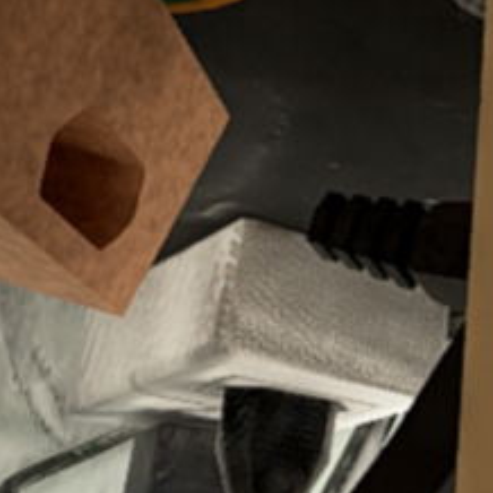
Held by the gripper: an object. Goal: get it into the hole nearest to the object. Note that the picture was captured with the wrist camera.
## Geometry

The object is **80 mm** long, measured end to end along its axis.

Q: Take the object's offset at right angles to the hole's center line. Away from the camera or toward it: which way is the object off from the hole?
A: away
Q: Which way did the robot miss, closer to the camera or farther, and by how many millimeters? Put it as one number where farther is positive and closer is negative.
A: +13.0 mm
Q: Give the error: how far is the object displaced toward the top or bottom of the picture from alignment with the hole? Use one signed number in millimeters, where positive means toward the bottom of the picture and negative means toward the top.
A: -3.6 mm
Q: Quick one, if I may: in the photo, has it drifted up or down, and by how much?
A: Up, 3.6 mm
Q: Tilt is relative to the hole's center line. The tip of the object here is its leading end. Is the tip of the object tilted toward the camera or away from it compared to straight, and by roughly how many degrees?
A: Away from the camera, 10°
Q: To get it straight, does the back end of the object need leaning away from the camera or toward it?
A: Away from the camera
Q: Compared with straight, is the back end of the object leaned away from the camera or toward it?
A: Toward the camera
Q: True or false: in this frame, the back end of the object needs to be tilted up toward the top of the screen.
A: False
